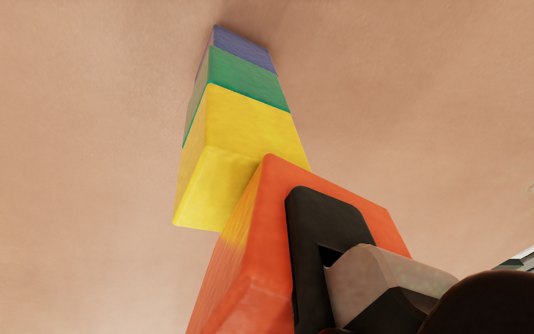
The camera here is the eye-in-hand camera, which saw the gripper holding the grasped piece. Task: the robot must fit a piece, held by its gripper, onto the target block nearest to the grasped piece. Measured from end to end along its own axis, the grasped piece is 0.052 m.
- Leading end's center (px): (296, 226)
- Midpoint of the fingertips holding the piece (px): (280, 255)
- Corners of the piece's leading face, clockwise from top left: (267, 149), (388, 208), (317, 283), (216, 241)
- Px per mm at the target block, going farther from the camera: 1.4
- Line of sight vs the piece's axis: 41°

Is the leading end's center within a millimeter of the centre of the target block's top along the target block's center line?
No
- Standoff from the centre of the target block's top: 16.2 mm
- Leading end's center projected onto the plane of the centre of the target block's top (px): (288, 194)

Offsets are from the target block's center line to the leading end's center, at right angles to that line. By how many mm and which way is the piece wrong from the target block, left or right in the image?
21.4 mm right

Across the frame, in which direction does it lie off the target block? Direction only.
right

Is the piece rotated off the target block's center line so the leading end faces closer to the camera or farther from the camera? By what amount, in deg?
17° farther

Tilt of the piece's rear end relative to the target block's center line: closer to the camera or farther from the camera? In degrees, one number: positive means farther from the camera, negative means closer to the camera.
-17

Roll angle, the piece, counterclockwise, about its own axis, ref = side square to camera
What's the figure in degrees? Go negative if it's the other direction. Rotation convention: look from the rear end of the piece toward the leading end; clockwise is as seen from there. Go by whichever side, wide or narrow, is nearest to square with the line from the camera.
-31

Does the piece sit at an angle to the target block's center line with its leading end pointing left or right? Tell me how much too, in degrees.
11° right

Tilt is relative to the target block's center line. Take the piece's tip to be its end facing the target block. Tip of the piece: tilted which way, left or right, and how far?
11° to the right
